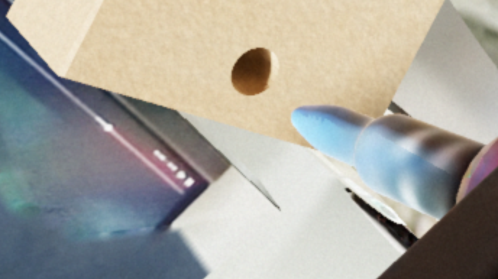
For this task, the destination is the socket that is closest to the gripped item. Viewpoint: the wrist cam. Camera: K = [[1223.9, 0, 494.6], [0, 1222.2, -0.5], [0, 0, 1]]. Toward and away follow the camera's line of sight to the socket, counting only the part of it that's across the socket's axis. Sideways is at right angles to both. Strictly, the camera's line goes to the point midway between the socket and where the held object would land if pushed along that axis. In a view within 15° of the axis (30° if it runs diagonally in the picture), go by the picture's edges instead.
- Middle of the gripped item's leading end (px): [296, 114]
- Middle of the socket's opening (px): [255, 71]
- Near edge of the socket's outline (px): [238, 57]
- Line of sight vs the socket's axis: 38°
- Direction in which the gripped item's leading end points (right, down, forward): [-0.70, -0.17, 0.70]
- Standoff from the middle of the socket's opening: 15.4 mm
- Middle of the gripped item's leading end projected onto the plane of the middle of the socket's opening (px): [233, 60]

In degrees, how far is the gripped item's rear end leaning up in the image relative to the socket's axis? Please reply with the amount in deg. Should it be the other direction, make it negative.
+12

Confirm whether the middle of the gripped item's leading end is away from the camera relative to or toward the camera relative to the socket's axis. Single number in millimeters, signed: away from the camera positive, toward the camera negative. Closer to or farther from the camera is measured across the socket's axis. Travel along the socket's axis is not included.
-3.5
